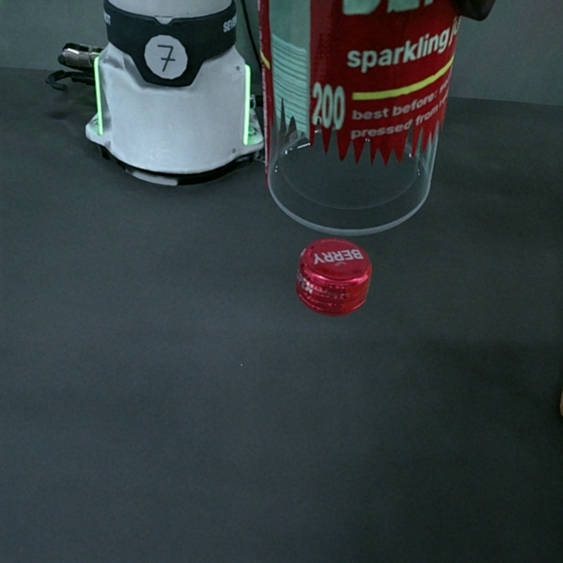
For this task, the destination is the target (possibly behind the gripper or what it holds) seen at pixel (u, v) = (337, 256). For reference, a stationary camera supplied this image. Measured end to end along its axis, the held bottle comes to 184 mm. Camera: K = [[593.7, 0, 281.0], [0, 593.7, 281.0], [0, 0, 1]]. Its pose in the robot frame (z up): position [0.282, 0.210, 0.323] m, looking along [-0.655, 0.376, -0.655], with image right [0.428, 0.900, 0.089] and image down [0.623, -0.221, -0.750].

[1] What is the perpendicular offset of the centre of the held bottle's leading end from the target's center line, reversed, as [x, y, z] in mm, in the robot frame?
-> [-1.1, 2.2, 0.0]

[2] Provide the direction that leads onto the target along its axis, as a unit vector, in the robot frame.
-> [0.00, 0.00, -1.00]

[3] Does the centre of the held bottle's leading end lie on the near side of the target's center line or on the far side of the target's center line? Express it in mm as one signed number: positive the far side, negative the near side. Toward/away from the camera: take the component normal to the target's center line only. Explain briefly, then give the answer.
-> Leading end at (347, 185), target at (337, 256)
Gap along the axis ≈ 32.2 mm
Pushed straight on, it lands at (333, 259)
Its miss has a component of 3.6 px to the near side
Scale that way ≈ 1.64 px/mm
Offset = 3.6 / 1.64 = 2.2 mm
Final answer: -2.2

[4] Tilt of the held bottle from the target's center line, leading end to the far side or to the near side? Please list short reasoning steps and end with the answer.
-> If it were straight, the held bottle would be seen about 59° from end-on
It's seen about 48° from end-on
Its top leans 59 - 48 = 11° to the near side, so its leading end points to the far side
Final answer: Far side

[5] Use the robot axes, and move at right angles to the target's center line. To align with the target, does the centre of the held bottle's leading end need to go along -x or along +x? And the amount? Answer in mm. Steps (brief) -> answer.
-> Move right ≈ 1.2 mm, along [0.59, 0.81, 0.00]
Move to the far side ≈ 2.2 mm, along [-0.81, 0.59, 0.00]
x: 1.2 × 0.59 + 2.2 × -0.81 = -1.1 mm
Final answer: -x, 1.1 mm

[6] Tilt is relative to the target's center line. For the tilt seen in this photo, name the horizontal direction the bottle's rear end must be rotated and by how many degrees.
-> Right, 5°

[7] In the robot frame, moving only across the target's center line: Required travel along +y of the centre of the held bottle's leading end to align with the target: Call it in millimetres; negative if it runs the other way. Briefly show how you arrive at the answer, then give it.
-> Move right ≈ 1.2 mm, along [0.59, 0.81, 0.00]
Move to the far side ≈ 2.2 mm, along [-0.81, 0.59, 0.00]
y: 1.2 × 0.81 + 2.2 × 0.59 = 2.3 mm
Final answer: 2.3
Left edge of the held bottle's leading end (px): (275, 177)
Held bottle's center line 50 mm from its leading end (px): (356, 46)
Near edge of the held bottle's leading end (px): (338, 238)
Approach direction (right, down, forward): [-0.09, 0.75, 0.65]
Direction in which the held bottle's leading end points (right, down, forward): [0.04, 0.63, 0.78]
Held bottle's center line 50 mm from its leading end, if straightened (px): (376, 33)
